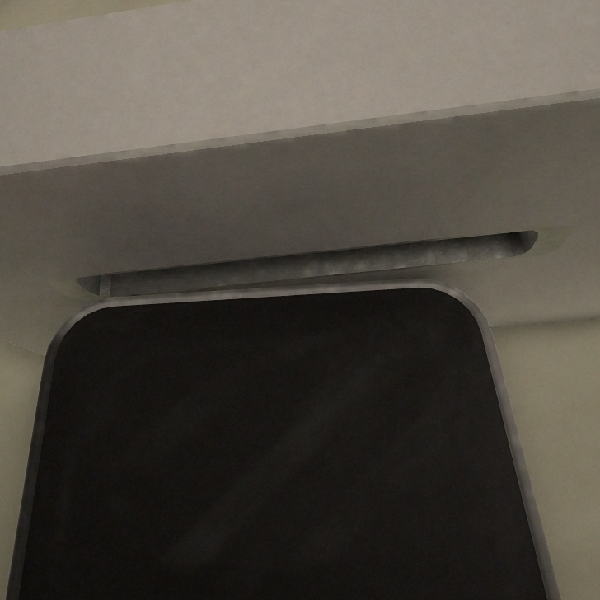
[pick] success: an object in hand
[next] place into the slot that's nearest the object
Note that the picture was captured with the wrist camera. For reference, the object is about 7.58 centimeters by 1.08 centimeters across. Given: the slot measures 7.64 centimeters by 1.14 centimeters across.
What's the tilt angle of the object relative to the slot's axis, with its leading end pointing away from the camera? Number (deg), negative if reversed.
+7
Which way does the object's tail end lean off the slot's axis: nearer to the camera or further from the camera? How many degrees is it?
7 deg nearer
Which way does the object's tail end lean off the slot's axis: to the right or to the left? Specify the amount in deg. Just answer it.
0 deg
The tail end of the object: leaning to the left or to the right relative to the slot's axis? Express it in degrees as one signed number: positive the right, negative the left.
0
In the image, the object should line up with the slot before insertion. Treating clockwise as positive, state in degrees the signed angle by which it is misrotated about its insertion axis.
+7°
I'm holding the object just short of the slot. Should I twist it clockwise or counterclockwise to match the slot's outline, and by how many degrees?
Counterclockwise, 7 degrees.
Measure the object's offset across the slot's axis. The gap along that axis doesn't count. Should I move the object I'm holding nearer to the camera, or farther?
I should move it nearer.
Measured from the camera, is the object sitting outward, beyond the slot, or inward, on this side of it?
Outward
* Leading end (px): (266, 294)
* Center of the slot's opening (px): (299, 266)
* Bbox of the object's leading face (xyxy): [83, 271, 445, 316]
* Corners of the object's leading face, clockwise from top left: (83, 294), (445, 271), (434, 295), (100, 316)
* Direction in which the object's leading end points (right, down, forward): [-0.05, -0.85, 0.53]
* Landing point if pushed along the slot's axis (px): (265, 286)
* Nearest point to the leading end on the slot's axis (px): (299, 275)
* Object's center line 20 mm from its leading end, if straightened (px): (271, 409)
